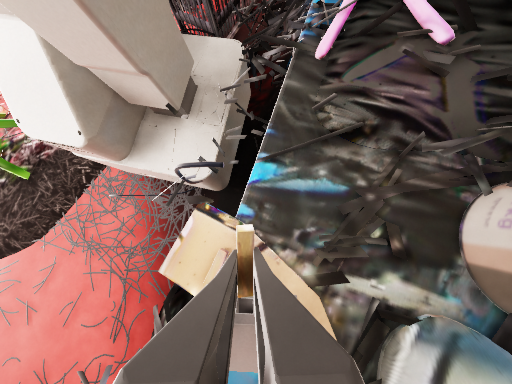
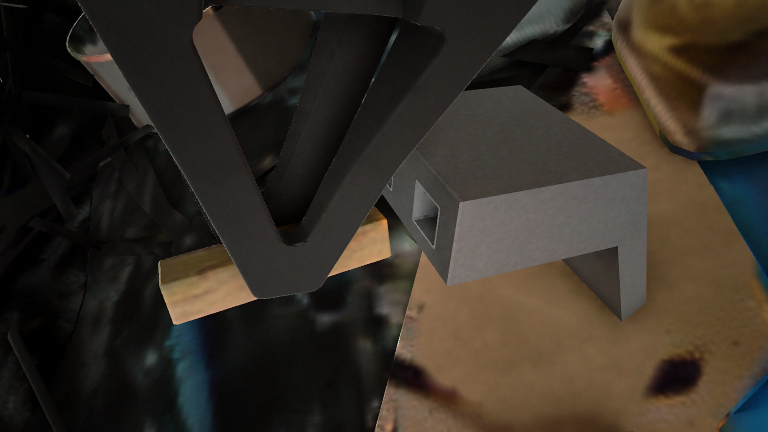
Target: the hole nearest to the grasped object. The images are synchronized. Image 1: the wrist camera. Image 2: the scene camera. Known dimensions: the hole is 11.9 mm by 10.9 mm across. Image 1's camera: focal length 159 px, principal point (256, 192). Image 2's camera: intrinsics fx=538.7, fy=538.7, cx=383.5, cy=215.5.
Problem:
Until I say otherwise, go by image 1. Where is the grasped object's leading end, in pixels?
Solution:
(245, 291)
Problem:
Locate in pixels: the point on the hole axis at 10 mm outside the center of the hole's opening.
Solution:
(245, 294)
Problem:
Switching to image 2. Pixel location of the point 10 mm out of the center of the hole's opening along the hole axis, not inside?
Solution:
(386, 221)
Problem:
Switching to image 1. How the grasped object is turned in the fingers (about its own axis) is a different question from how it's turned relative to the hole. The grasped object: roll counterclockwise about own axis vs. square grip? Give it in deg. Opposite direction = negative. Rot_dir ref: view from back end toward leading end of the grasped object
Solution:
6
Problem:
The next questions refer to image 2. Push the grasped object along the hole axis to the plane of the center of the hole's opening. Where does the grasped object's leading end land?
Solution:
(424, 219)
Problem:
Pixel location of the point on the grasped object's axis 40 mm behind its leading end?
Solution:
(206, 280)
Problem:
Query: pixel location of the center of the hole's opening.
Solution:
(425, 214)
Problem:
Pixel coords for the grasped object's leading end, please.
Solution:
(381, 228)
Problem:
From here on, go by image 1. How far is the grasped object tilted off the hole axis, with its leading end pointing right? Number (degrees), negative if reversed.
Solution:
1
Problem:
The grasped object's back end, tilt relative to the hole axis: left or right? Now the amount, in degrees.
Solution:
left, 1 deg
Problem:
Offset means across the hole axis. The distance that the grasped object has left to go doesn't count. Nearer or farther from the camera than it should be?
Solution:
farther
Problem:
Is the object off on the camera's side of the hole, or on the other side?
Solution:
the other side
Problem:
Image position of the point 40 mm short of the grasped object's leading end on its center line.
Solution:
(245, 239)
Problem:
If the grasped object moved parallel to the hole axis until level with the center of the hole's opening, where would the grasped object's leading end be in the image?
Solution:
(245, 303)
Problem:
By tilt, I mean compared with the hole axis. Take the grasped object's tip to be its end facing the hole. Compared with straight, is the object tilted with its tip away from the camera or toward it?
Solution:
It's tilted with its tip toward the camera.
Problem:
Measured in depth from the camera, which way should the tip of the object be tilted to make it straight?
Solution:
Away from the camera
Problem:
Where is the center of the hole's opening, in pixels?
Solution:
(245, 305)
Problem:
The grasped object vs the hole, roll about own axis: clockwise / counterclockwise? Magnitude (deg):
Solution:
counterclockwise, 10 deg
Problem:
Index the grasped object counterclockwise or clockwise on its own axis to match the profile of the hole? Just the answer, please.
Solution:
clockwise
